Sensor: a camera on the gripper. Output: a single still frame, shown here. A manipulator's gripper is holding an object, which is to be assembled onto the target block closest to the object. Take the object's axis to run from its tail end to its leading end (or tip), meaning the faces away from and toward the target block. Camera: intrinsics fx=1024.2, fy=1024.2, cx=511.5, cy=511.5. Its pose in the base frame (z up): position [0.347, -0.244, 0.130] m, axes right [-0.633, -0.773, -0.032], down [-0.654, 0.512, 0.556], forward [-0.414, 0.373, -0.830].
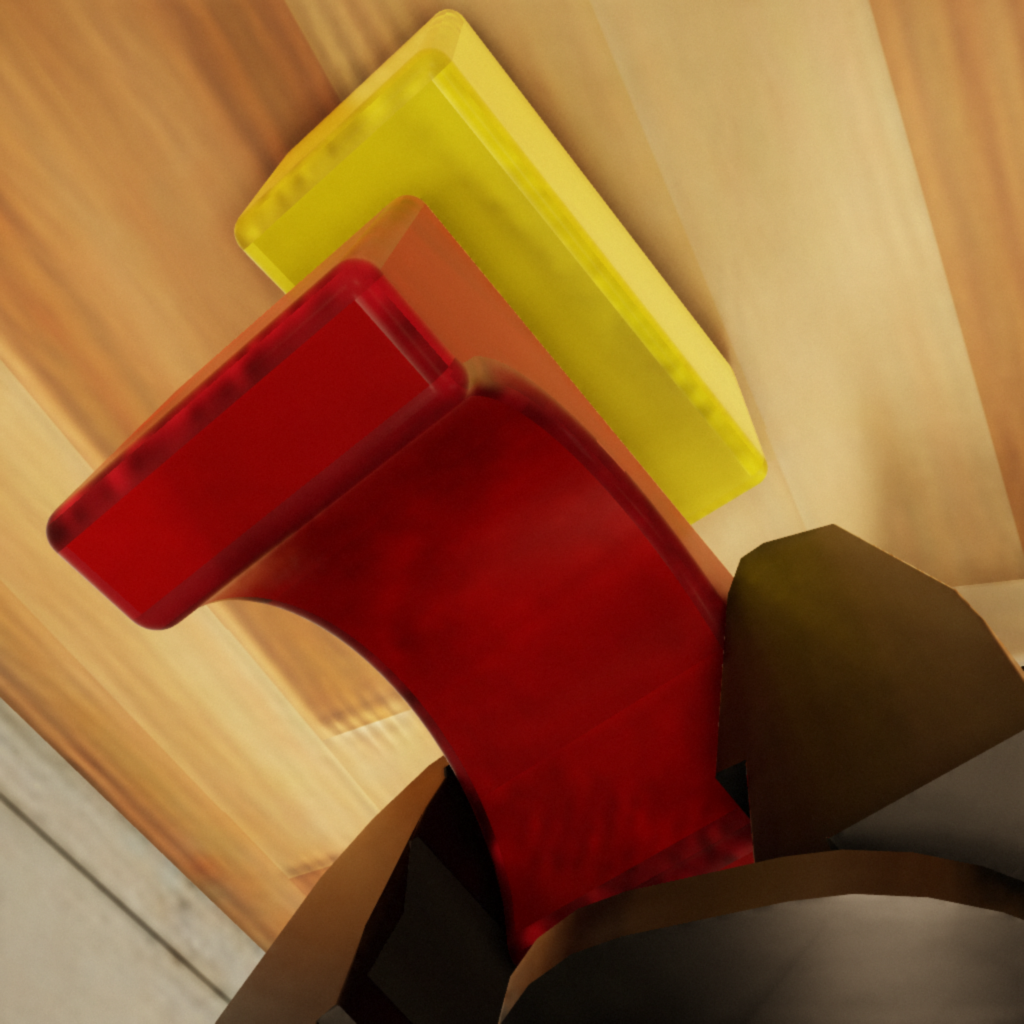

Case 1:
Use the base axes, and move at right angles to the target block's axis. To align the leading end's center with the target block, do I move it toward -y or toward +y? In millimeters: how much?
5.5 mm -y
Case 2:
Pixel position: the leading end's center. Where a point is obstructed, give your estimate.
(503, 533)
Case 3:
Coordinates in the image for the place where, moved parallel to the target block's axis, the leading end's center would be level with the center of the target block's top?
(510, 431)
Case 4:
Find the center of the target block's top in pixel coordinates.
(516, 366)
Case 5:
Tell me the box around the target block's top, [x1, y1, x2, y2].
[222, 45, 774, 599]
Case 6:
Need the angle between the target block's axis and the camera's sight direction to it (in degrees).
26
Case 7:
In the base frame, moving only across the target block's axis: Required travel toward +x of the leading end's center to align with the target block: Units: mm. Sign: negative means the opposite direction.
5.8
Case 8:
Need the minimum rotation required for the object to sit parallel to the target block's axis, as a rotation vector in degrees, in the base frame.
[-5, -7, 0]
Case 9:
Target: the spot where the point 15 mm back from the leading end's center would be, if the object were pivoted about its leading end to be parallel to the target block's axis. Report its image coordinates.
(496, 636)
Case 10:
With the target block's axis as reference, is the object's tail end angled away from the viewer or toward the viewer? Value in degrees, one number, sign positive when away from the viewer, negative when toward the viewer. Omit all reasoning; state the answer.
-9
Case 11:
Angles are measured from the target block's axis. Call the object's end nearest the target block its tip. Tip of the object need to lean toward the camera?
Yes
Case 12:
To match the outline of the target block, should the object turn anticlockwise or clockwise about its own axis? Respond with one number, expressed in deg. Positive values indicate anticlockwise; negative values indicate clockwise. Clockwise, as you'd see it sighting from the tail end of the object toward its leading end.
0
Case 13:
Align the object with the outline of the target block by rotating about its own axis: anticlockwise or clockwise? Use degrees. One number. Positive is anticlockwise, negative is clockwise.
0
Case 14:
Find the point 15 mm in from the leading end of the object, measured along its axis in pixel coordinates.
(495, 614)
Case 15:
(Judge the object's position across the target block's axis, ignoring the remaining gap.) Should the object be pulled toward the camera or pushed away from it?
pulled
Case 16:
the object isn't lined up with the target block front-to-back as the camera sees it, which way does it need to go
forward, toward the camera
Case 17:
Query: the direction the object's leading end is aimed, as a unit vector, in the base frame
[-0.12, 0.09, -0.99]
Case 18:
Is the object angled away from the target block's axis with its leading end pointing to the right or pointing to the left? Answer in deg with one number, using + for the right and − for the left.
1
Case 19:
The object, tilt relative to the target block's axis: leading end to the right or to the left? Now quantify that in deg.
1° right
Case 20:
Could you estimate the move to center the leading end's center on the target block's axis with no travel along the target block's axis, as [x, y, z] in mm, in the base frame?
[5.8, -5.5, 0.0]
